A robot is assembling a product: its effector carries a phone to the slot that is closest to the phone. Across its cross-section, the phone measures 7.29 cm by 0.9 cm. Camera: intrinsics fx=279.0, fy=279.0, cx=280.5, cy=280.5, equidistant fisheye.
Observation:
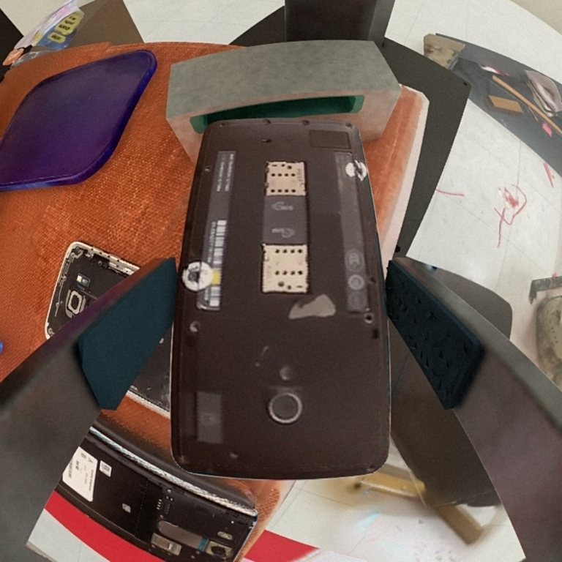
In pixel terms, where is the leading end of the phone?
[281, 123]
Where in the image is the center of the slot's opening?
[278, 110]
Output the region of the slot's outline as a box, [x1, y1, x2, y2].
[197, 96, 356, 131]
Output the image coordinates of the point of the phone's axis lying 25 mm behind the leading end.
[280, 160]
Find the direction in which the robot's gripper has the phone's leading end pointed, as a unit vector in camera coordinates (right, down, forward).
[0.00, -0.96, 0.29]
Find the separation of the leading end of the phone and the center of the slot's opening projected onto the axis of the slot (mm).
7.5
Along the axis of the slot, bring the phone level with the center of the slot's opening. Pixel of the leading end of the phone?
[278, 112]
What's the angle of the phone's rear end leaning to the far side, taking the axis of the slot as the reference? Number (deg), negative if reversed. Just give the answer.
-10
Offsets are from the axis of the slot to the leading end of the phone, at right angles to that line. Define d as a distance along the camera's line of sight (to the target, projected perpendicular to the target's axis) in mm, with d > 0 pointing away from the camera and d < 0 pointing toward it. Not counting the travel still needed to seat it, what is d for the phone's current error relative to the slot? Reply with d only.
1.8
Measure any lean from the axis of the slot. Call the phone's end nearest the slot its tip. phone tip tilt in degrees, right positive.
8
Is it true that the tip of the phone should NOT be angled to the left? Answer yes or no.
no
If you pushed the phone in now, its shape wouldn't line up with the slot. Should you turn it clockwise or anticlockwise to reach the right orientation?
Turn it anticlockwise.
